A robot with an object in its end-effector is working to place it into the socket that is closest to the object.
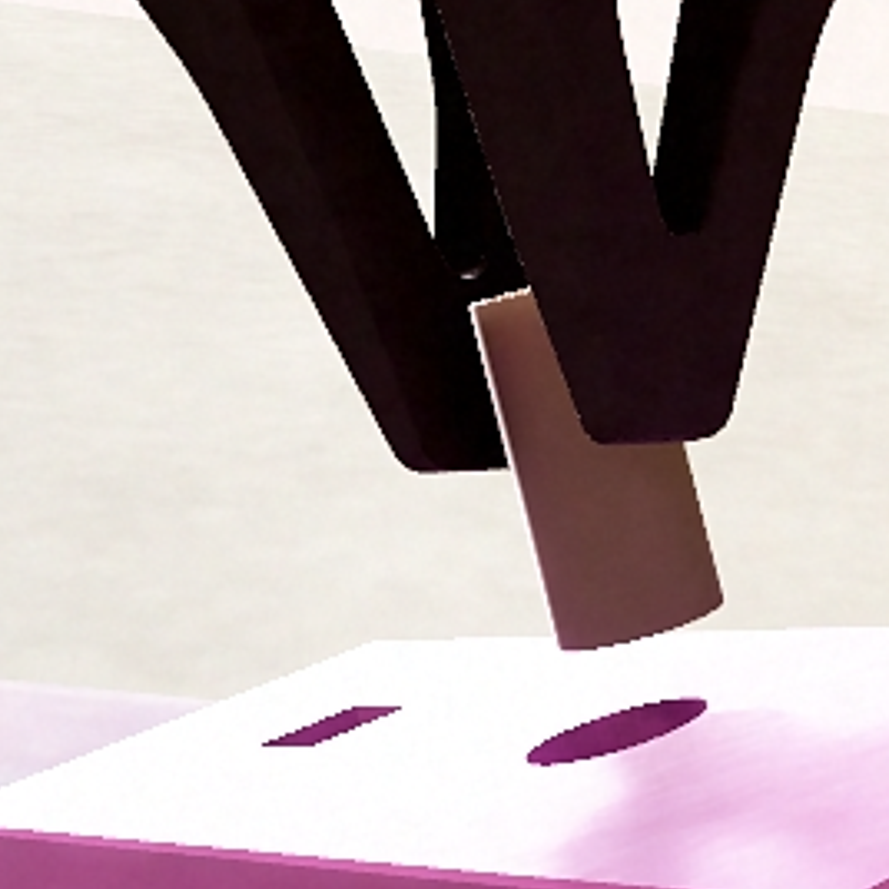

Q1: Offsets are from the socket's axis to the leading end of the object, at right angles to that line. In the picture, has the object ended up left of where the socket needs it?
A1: No
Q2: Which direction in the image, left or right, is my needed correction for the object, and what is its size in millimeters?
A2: Left, 3.8 mm
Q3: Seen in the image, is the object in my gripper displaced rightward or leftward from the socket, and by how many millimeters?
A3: Rightward, 3.8 mm
